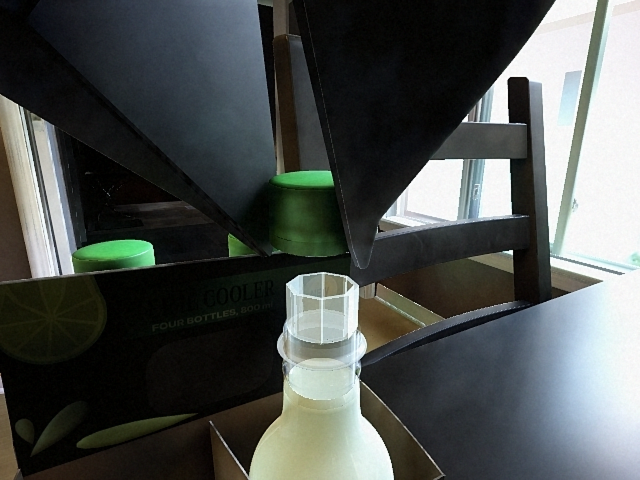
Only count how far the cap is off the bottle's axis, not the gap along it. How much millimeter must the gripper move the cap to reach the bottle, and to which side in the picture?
1 mm to the right

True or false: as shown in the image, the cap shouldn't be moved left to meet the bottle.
True

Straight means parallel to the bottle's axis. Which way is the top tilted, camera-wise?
Toward the camera.

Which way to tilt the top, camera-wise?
Away from the camera.

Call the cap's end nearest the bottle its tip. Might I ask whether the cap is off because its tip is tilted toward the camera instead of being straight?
No
